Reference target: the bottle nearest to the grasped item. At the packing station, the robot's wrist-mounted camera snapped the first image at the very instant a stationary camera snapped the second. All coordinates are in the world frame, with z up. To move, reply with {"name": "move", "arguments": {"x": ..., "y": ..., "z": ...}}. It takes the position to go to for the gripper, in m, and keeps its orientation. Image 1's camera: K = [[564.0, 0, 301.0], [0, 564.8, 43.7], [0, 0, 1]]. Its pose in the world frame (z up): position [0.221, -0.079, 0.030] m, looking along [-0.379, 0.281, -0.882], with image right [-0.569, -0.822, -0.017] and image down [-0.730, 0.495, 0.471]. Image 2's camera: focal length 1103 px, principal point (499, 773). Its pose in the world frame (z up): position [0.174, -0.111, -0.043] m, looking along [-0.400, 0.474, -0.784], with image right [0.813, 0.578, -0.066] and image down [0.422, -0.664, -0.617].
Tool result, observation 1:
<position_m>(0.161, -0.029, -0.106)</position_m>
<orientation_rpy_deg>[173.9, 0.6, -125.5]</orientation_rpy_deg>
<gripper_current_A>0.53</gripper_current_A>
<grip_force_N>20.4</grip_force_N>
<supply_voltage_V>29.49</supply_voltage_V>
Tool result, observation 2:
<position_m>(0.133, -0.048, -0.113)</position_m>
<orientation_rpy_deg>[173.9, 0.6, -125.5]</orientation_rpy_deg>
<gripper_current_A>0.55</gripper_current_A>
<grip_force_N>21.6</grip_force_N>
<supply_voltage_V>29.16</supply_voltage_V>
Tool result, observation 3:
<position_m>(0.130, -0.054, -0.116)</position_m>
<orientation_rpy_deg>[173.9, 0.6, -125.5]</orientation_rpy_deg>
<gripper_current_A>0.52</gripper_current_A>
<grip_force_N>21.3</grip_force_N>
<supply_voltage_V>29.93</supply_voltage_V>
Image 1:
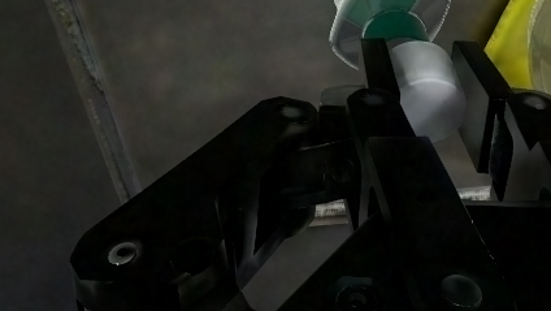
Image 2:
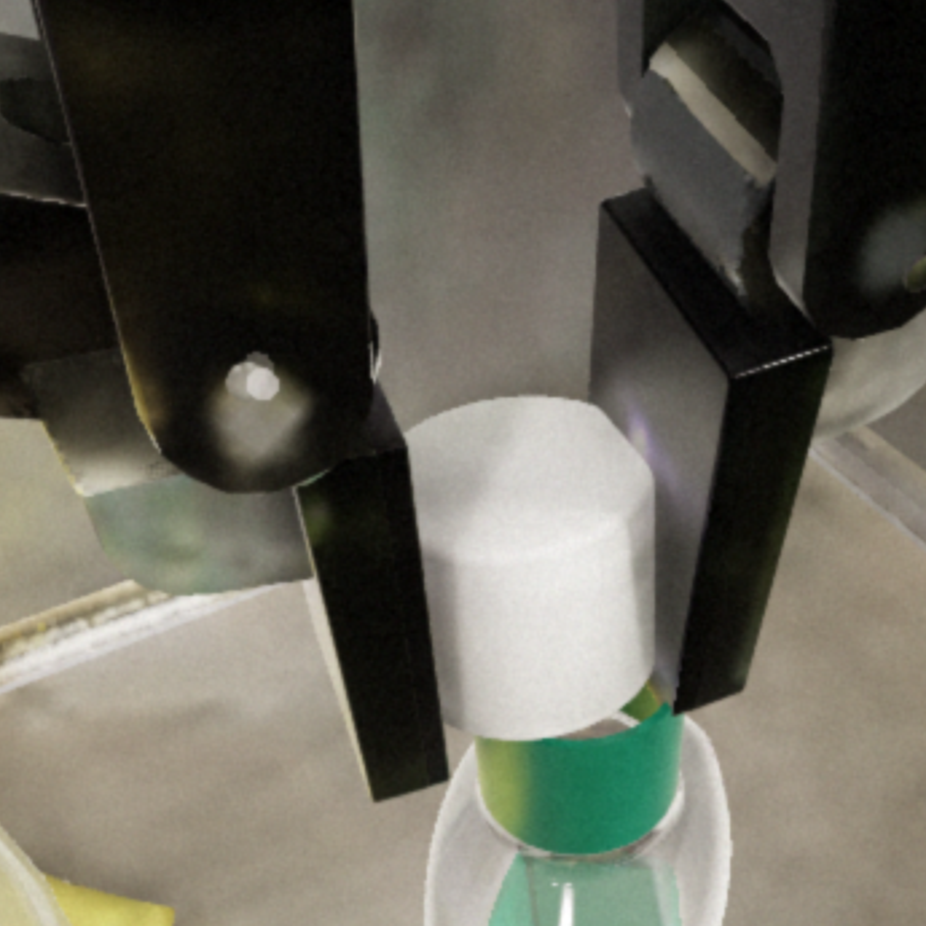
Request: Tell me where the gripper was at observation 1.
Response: (0.161, -0.029, -0.106)

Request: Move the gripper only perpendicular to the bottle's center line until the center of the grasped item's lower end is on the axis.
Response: {"name": "move", "arguments": {"x": 0.134, "y": -0.052, "z": -0.116}}

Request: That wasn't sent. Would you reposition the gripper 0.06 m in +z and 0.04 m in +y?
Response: {"name": "move", "arguments": {"x": 0.130, "y": -0.014, "z": -0.056}}
